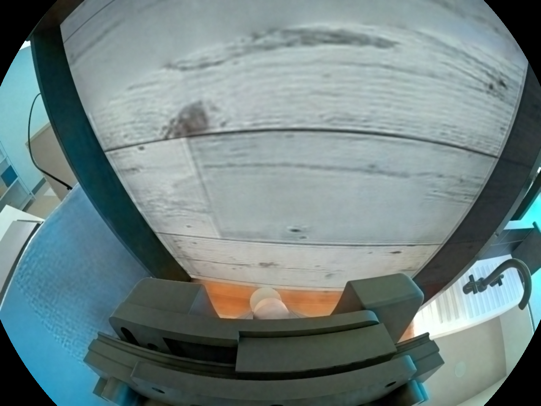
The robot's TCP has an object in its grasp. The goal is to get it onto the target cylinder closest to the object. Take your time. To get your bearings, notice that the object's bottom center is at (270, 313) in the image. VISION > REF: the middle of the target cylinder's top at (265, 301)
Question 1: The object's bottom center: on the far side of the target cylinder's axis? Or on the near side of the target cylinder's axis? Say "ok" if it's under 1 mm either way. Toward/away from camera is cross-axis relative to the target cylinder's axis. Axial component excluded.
near side
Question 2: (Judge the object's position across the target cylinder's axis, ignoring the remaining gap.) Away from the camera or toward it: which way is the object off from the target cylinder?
toward
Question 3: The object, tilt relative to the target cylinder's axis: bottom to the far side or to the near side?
far side
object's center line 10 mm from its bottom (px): (271, 316)
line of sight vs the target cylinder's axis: 19°
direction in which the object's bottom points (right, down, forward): [-0.04, 0.31, 0.95]
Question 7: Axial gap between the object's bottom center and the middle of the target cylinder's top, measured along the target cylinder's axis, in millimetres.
Unclear from this far: probably 0 to 14 mm. A closer look would settle it.
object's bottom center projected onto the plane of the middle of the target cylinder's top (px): (271, 316)
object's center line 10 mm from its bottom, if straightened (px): (269, 310)
